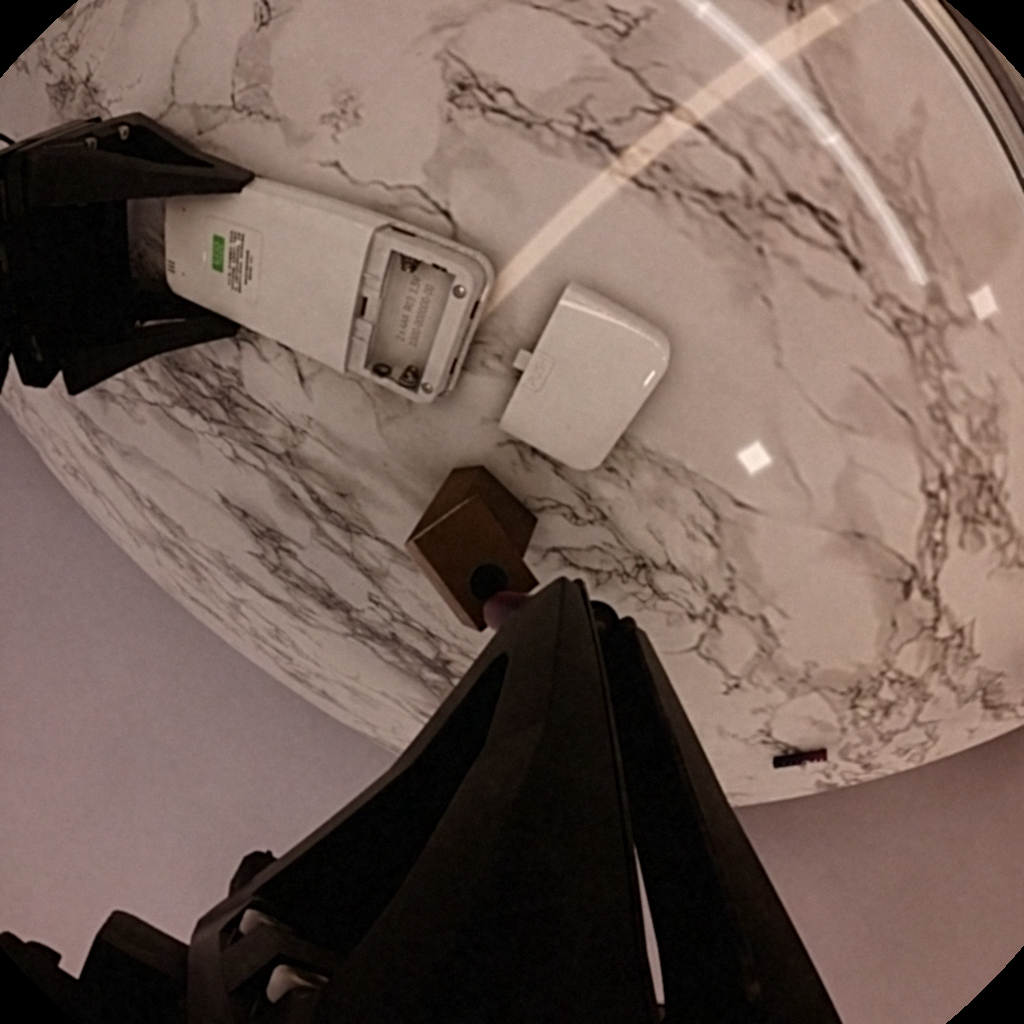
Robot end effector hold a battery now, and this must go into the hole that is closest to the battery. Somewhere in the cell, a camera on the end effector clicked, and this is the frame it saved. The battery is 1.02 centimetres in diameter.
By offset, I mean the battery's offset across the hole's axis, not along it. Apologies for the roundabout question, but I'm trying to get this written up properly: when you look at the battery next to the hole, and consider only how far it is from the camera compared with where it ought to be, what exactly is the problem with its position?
It's too close to the camera

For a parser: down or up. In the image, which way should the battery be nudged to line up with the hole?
up
